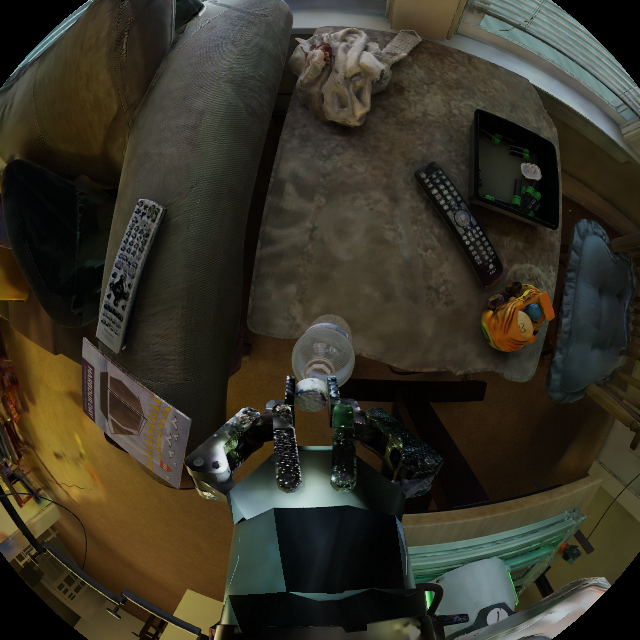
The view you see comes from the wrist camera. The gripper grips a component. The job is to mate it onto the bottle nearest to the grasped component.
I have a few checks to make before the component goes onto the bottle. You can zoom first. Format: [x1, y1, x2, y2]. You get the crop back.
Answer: [270, 330, 370, 430]
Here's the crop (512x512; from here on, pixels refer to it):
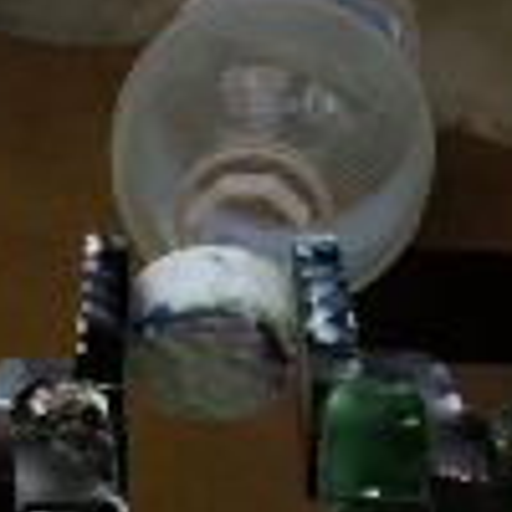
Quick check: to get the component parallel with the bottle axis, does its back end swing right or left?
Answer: left
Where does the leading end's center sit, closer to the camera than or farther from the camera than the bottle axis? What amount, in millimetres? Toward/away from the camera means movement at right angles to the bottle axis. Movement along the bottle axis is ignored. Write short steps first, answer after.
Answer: Leading end at x=213, y=313, bottle at x=246, y=246
Gap along the axis ≈ 23.5 mm
Pushed straight on, it lands at x=230, y=257
Its miss has a component of 15.0 px farther from the camera
Scale that way ≈ 5.62 px/mm
Offset = 15.0 / 5.62 = 2.7 mm
So: 2.7 mm farther
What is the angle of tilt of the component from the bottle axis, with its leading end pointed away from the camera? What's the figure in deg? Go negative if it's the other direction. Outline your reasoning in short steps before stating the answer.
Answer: Leading end at x=213, y=313
10 mm back along its center line: x=214, y=360
If it were straight, that would be at x=204, y=340
The difference has a component of 17.9 px farther from the camera
At about 6.23 px/mm, that's 17.9 / 6.23 = 2.9 mm
Its back end leans asin(2.9 / 10) = 17° that way, so its leading end points closer to the camera
So: -17
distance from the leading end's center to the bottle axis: 3.4 mm
